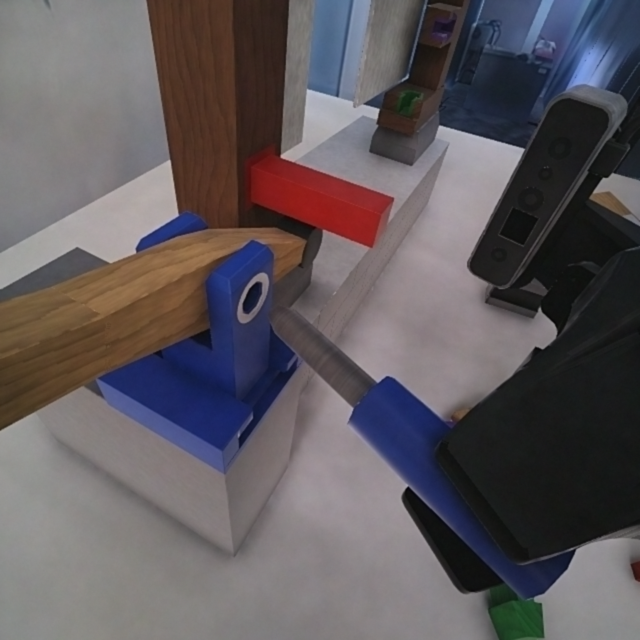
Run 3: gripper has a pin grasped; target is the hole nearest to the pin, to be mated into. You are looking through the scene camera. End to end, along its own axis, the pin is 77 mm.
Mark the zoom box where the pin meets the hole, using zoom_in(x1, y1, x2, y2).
zoom_in(230, 250, 420, 440)
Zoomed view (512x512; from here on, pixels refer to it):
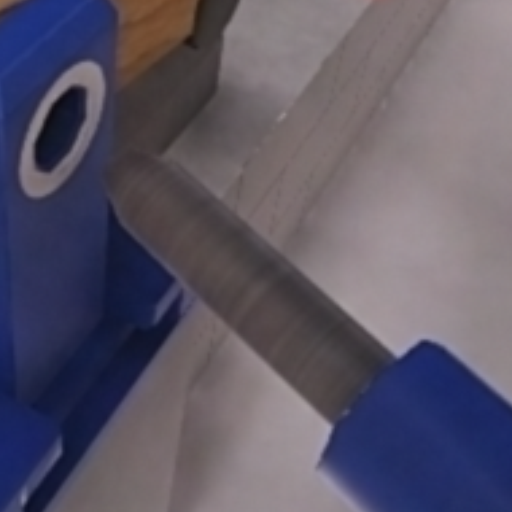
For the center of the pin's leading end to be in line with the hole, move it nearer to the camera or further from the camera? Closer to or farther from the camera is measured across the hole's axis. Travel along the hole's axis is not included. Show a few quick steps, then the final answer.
Leading end at (118, 164), hole at (63, 129)
Gap along the axis ≈ 8.0 mm
Pushed straight in, it lands at (49, 131)
Its miss has a component of 12.0 px nearer to the camera
Scale that way ≈ 4.06 px/mm
Offset = 12.0 / 4.06 = 3.0 mm
Answer: further
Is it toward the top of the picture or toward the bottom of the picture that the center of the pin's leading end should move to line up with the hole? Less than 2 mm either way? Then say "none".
none
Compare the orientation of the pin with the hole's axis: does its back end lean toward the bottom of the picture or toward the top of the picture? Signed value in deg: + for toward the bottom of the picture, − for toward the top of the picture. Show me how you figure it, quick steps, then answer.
Leading end at (118, 164)
30 mm back along its center line: (341, 370)
If it were straight, that would be at (401, 301)
The difference has a component of 85.0 px toward the bottom of the picture
At about 11.46 px/mm, that's 85.0 / 11.46 = 7.4 mm
Its back end leans asin(7.4 / 30) = 14° that way, so its leading end points toward the top of the picture
Answer: 14
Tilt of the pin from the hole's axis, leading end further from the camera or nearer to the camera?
further
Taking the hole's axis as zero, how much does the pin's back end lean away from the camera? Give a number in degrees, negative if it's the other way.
-13
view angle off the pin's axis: 58 degrees
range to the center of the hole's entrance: 10.8 cm
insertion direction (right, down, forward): [-0.88, -0.42, 0.23]
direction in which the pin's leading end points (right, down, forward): [-0.68, -0.59, 0.44]
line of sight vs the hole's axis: 67 degrees
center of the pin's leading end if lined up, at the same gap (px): (131, 162)
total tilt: 19 degrees
